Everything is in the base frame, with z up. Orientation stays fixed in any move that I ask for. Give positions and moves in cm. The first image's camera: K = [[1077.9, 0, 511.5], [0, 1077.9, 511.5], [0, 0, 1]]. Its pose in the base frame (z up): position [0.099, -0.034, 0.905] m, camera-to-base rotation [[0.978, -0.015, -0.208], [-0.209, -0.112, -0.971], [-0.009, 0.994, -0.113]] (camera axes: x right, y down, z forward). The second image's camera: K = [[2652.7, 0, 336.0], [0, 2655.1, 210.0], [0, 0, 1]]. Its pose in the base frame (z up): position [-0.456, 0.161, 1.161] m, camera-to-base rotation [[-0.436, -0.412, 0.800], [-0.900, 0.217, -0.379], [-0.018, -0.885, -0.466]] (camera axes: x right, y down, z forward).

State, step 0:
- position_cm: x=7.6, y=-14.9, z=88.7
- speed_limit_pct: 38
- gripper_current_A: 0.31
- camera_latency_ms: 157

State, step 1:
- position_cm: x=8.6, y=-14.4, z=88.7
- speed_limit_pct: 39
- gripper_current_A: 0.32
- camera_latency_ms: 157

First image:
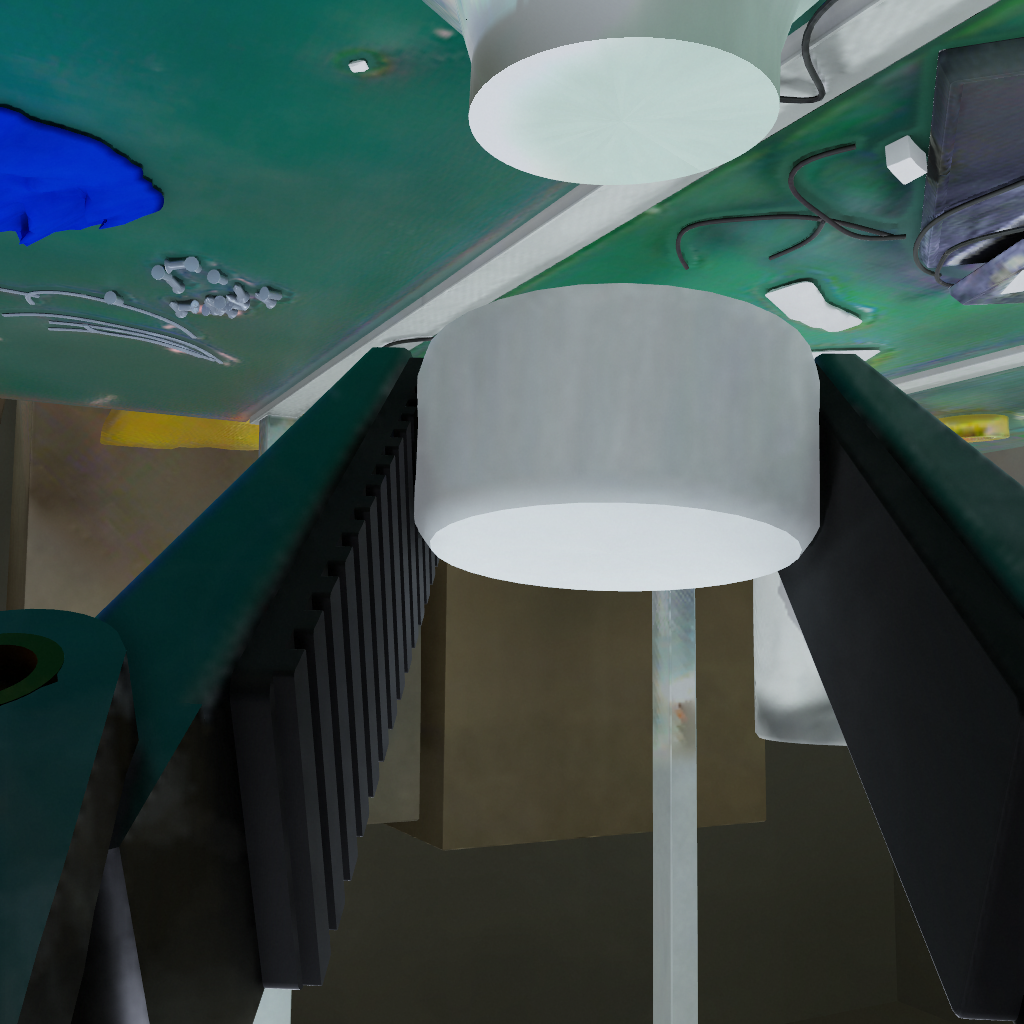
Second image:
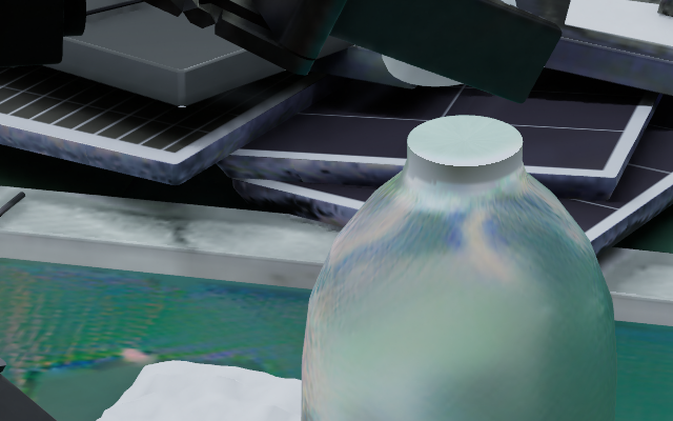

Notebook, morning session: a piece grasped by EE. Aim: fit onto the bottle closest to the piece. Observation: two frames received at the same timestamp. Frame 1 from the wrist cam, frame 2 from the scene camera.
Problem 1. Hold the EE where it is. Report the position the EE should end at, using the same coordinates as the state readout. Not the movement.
x=8.6, y=-14.4, z=88.7
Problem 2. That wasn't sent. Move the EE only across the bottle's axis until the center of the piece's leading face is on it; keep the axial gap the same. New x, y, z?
x=8.6, y=-14.8, z=88.7
